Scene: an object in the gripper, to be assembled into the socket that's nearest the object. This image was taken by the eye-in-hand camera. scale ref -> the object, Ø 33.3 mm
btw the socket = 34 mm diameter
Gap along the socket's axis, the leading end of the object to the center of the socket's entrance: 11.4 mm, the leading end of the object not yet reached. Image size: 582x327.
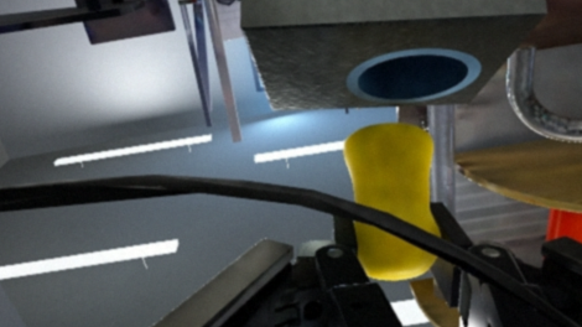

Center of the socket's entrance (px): (410, 79)
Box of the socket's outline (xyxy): [357, 54, 467, 99]
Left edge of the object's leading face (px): (343, 144)
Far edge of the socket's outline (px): (410, 98)
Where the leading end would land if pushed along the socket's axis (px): (384, 112)
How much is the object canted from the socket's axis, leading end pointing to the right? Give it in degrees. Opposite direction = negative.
-1.0
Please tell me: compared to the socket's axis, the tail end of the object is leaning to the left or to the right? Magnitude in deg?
Right, 1.0°
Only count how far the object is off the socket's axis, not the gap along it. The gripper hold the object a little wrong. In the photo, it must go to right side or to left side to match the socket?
Right side
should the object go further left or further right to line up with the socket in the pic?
further right
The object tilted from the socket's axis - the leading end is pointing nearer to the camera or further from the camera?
Further
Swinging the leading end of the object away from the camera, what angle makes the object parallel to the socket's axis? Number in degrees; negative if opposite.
-9.2
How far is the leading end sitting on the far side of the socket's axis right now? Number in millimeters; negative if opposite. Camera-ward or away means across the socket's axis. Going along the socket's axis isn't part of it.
29
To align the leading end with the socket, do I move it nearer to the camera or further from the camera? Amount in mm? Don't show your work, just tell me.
Nearer, 29 mm
